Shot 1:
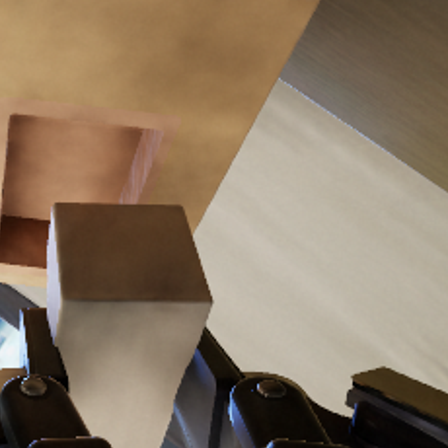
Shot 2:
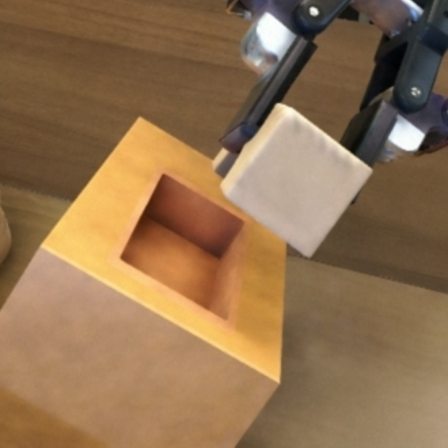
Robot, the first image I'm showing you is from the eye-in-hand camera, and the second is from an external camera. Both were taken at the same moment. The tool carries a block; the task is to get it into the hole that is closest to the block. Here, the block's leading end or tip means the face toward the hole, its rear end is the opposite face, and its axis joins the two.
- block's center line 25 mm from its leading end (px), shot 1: (112, 379)
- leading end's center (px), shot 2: (253, 206)

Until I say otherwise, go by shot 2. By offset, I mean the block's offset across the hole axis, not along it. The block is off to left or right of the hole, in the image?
Right

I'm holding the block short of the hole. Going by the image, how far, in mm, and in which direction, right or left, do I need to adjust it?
10.7 mm, left
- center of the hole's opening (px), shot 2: (191, 237)
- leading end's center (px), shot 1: (99, 296)
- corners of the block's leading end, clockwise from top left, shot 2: (209, 164), (277, 214), (310, 260), (222, 195)
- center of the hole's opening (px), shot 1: (66, 207)

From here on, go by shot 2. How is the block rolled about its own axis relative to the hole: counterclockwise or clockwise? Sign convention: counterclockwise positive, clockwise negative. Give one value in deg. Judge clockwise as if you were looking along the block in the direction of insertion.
1
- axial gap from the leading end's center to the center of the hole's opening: 21.7 mm
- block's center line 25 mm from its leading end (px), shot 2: (303, 139)

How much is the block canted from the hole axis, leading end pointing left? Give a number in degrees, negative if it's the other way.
3
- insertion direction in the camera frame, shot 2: [-0.54, 0.82, 0.16]
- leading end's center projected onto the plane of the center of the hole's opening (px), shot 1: (101, 223)

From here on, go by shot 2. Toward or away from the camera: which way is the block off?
Toward the camera

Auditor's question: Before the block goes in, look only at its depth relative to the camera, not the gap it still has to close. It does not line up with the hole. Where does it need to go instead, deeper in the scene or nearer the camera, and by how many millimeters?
Deeper in the scene, 4.5 mm
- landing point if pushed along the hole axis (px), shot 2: (216, 262)

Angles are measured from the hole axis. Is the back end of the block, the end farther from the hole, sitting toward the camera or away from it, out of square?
Away from it

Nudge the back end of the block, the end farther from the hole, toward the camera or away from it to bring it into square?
Toward the camera
